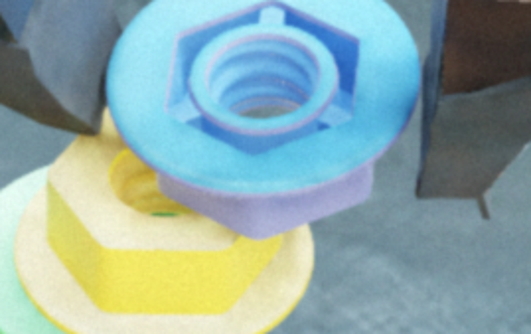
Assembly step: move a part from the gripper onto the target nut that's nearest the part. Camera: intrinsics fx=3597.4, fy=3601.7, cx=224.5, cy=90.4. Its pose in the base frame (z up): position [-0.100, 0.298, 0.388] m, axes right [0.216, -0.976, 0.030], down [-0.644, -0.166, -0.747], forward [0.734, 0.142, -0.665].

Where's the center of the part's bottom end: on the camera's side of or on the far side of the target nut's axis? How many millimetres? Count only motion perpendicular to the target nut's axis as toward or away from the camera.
Far side, 1.4 mm
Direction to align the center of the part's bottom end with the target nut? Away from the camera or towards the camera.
Towards
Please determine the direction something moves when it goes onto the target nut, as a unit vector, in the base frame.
[0.00, 0.00, -1.00]
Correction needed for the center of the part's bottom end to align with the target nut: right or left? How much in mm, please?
Left, 11.4 mm
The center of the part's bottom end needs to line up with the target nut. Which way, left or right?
Left
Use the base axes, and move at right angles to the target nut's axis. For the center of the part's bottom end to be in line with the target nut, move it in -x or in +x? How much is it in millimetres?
-x, 3.5 mm
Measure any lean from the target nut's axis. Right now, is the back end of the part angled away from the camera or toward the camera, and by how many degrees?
Toward the camera, 5 degrees
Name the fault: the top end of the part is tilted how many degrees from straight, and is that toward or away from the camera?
5 degrees toward the camera
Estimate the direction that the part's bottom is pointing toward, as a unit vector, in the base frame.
[0.11, -0.07, -0.99]
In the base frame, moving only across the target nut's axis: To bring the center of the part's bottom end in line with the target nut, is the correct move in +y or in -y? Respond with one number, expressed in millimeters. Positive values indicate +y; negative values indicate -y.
+11.0
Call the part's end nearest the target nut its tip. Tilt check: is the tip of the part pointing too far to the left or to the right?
right
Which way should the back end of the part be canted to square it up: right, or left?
It should be canted right.
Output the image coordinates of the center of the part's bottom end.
(268, 149)
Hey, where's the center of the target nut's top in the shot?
(165, 175)
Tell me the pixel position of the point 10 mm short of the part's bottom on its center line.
(263, 89)
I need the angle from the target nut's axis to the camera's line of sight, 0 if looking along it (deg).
47°
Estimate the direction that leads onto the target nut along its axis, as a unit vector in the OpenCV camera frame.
[-0.03, 0.75, 0.66]
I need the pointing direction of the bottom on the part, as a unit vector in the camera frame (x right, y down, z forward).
[0.06, 0.68, 0.73]
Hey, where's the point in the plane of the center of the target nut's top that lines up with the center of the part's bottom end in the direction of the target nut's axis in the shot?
(267, 170)
